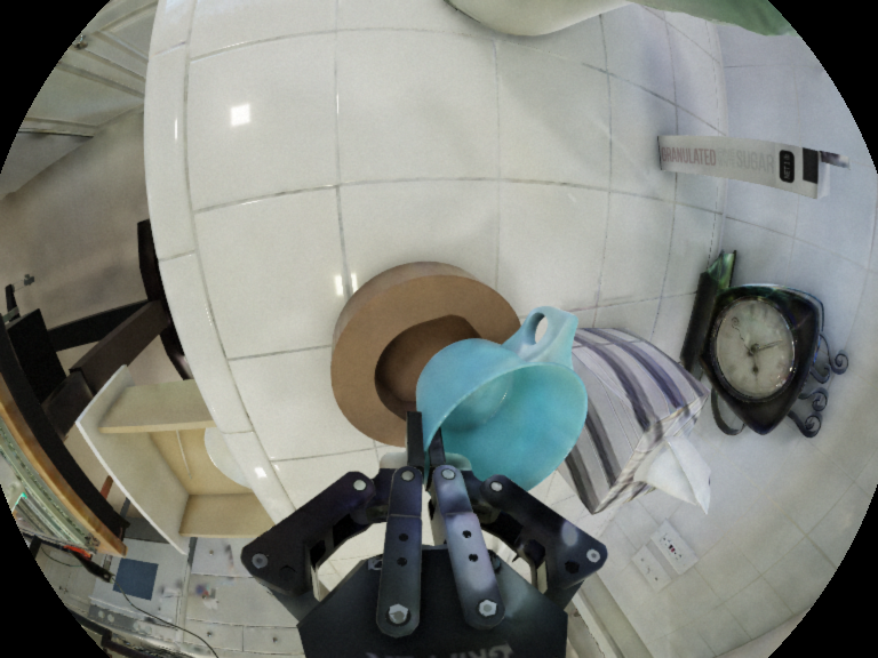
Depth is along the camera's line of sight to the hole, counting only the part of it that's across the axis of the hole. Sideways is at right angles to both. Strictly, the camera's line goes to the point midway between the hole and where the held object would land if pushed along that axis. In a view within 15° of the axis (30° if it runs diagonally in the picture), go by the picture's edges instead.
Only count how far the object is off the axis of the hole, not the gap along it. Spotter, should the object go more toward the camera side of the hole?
Yes
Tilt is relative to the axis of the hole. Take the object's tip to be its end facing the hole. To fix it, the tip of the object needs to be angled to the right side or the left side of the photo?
It needs to be angled to the right side.
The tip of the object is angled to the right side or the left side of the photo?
It is angled to the left side.
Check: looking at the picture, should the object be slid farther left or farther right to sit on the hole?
Farther left
